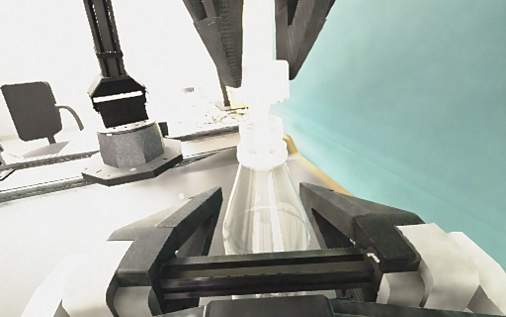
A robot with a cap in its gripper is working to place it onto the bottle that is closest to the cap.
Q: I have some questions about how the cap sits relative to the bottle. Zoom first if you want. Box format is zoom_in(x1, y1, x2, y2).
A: zoom_in(230, 50, 330, 150)
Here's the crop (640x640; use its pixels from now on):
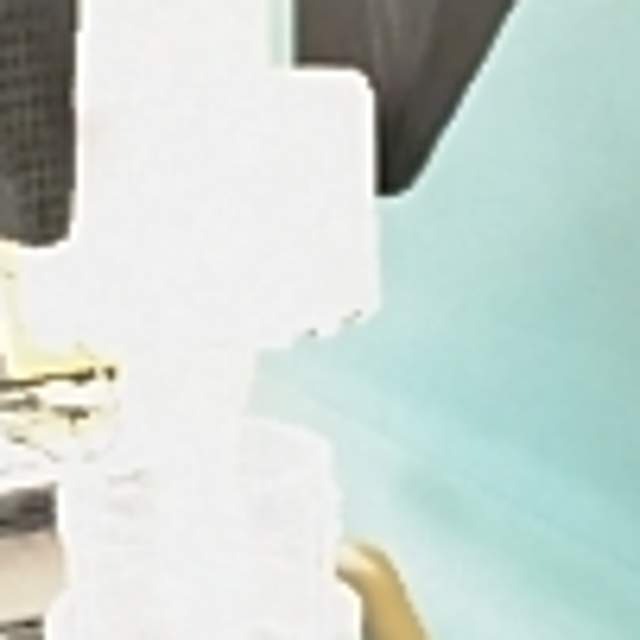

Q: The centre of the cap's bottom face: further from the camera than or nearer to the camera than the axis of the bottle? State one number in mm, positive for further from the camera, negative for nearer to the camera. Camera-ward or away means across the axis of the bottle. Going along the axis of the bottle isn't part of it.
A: -4.5

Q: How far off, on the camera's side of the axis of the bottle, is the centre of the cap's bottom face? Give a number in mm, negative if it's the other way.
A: +4.5

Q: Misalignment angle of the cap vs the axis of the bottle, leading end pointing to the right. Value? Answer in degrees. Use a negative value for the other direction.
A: +1.2

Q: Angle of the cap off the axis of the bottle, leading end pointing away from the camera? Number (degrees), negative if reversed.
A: -0.9
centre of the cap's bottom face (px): (199, 316)
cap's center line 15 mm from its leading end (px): (187, 130)
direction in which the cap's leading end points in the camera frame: [0.08, 0.90, 0.43]
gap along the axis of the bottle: 13.6 mm
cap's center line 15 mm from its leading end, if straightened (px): (191, 130)
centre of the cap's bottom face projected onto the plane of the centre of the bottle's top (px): (205, 469)
